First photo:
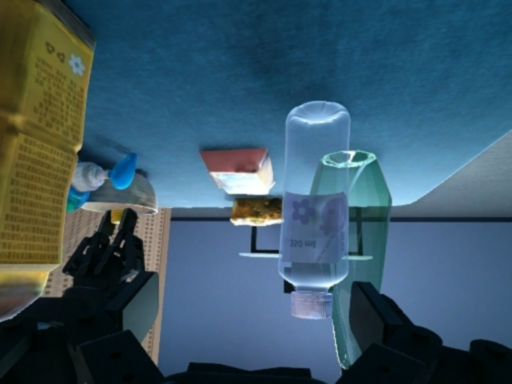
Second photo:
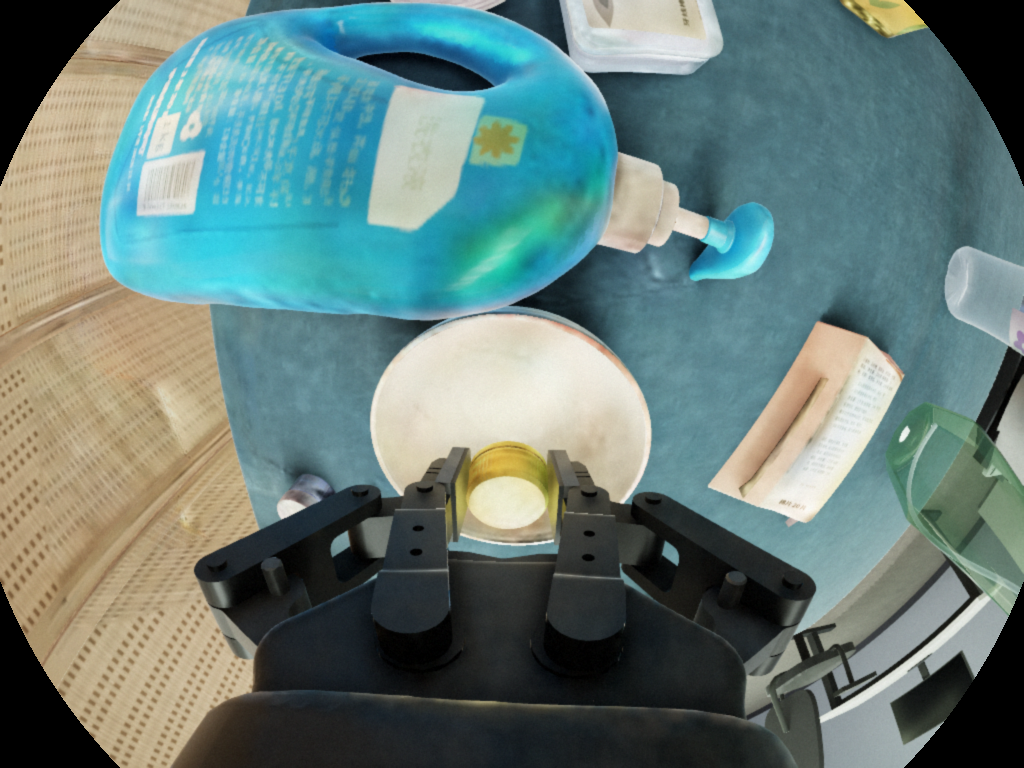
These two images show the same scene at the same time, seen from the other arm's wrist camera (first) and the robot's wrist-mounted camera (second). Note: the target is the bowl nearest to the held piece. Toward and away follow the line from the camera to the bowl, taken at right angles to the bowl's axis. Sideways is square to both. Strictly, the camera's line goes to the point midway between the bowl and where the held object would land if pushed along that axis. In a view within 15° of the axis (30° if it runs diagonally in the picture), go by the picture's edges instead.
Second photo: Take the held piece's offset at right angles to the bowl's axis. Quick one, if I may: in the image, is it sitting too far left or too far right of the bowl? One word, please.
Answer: right
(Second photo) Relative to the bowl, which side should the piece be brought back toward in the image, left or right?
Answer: Left
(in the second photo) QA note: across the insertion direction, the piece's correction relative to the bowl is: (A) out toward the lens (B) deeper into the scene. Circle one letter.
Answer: A
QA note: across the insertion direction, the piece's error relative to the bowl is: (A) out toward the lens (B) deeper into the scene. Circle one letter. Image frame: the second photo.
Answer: B
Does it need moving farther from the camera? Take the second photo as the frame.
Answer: No.
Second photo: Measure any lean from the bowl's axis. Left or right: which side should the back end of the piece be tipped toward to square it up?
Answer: Left
